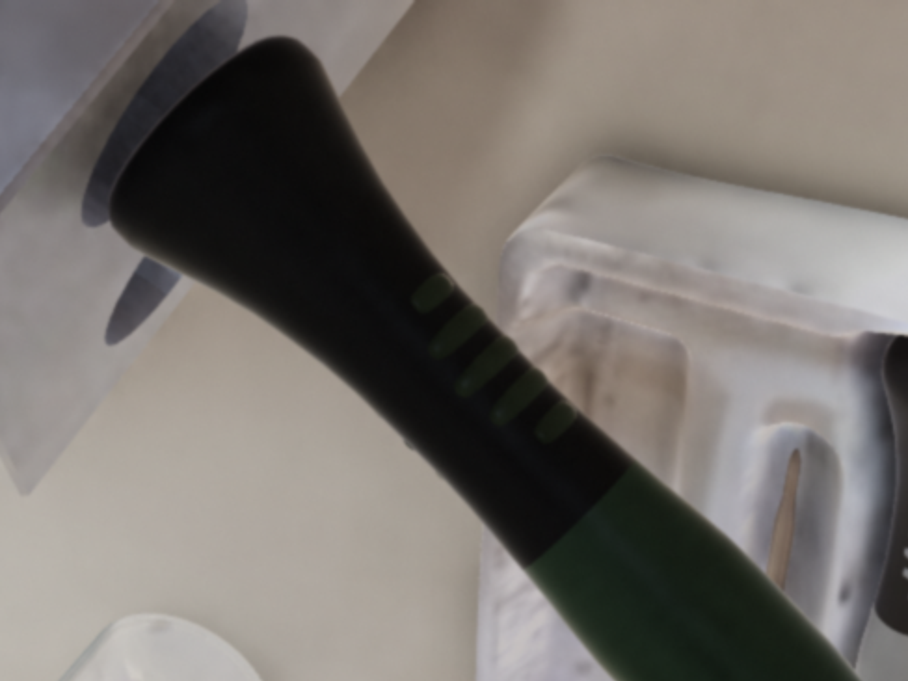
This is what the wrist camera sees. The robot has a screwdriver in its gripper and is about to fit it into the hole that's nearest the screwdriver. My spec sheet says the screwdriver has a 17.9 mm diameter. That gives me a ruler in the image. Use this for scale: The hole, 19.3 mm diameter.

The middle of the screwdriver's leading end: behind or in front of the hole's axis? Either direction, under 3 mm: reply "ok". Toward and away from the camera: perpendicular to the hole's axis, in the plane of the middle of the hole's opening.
in front
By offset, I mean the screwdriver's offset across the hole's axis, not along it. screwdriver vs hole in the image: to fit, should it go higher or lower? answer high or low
low
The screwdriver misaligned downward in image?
No
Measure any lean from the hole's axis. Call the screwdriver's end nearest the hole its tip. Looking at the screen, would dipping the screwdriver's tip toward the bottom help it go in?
Yes
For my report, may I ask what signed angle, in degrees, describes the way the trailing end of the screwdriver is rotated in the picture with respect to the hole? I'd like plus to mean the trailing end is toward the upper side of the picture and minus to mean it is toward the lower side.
-9°
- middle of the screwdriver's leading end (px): (187, 114)
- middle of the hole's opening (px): (166, 113)
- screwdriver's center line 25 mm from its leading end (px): (455, 387)
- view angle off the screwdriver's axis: 77°
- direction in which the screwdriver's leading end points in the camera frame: [-0.69, -0.70, -0.20]
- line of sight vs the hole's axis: 77°
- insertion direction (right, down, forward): [-0.79, -0.57, -0.21]
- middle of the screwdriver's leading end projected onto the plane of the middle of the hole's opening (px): (156, 91)
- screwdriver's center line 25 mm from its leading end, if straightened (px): (493, 343)
